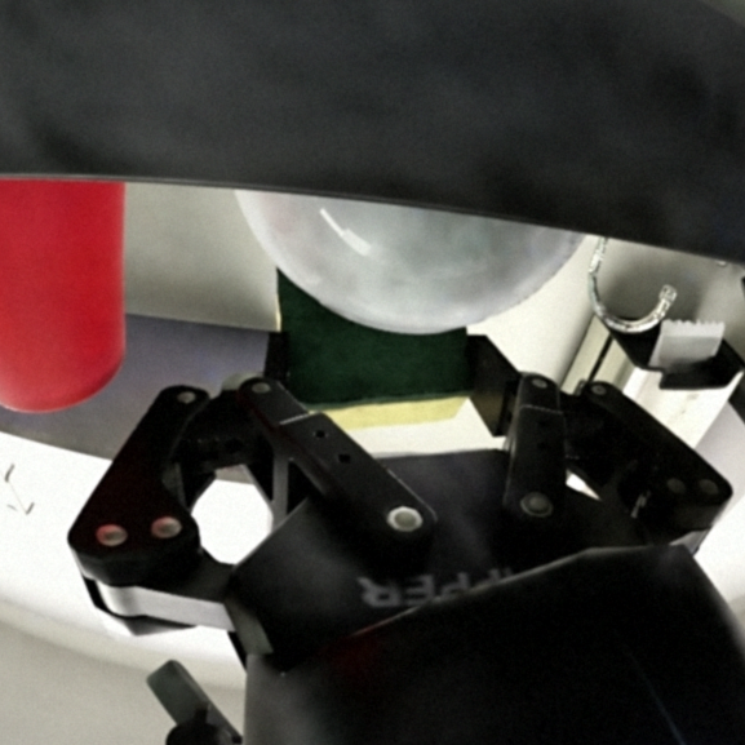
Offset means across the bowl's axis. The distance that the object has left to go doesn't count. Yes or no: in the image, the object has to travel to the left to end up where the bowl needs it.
No
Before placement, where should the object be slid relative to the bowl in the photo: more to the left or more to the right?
It should be slid more to the right.
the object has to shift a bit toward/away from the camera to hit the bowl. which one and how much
toward, 9.8 mm
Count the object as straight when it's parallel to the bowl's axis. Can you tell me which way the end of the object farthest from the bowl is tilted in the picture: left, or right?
Left
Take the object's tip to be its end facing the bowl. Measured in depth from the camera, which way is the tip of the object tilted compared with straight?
Toward the camera
